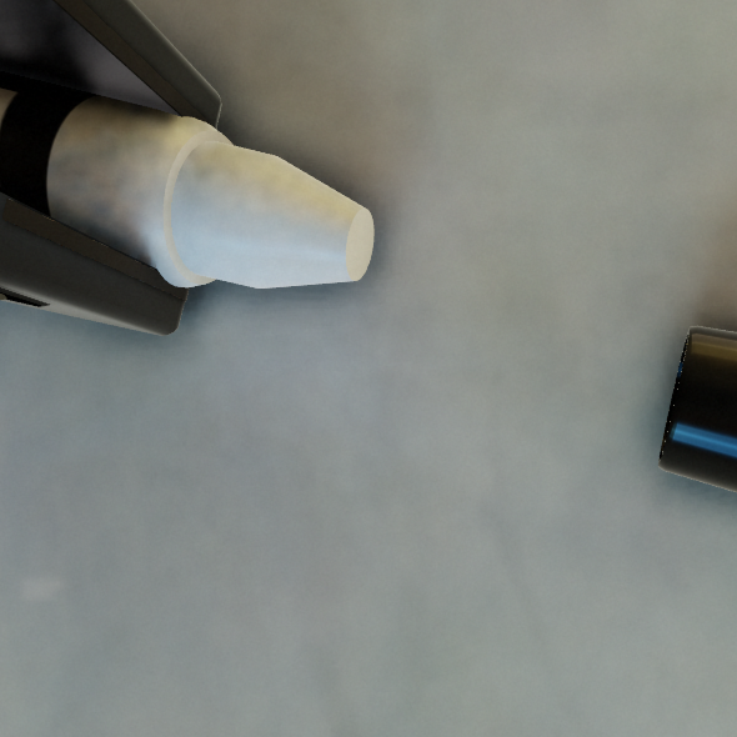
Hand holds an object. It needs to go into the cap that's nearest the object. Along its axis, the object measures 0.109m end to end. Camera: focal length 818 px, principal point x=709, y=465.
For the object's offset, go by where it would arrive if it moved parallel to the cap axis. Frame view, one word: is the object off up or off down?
up
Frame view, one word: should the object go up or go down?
down
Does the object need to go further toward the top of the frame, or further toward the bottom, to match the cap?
Further toward the bottom
